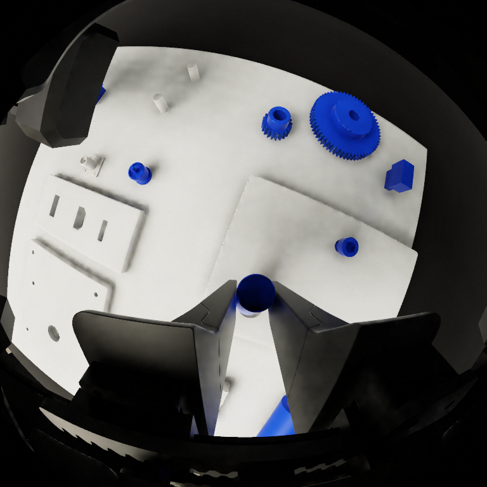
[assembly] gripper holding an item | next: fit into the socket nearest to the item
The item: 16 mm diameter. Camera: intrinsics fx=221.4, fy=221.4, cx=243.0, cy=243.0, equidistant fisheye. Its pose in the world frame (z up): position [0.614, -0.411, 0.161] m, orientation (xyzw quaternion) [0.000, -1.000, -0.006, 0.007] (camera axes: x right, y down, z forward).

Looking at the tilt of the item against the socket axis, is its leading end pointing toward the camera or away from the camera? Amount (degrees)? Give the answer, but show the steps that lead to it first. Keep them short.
Leading end at (248, 302)
30 mm back along its center line: (252, 297)
If it were straight, that would be at (251, 319)
The difference has a component of 19.9 px toward the camera
At about 1.92 px/mm, that's 19.9 / 1.92 = 10.4 mm
Its rear end leans asin(10.4 / 30) = 20° that way, so its leading end points away from the camera
So: 20° away
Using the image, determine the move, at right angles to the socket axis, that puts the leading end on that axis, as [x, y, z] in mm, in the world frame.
[-1.9, 4.4, 0.0]
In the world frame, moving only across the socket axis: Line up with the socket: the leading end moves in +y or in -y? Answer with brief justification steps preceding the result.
Move right ≈ 1.2 mm, along [-0.99, -0.15, 0.00]
Move away from the camera ≈ 4.6 mm, along [-0.15, 0.99, 0.00]
y: 1.2 × -0.15 + 4.6 × 0.99 = 4.4 mm
So: +y
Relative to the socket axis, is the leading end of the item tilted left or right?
Left
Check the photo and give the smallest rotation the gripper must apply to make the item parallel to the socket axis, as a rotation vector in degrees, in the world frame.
[-21, 1, 0]
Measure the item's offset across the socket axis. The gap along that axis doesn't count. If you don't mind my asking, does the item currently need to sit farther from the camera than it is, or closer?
farther
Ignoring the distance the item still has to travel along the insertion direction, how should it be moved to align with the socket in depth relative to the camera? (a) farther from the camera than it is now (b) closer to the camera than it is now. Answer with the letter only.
a
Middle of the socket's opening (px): (251, 306)
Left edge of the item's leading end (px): (236, 304)
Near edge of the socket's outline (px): (249, 293)
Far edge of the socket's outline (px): (253, 317)
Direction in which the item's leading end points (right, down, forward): [-0.04, 0.34, 0.94]
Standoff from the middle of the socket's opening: 6.9 mm
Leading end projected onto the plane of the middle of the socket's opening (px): (248, 299)
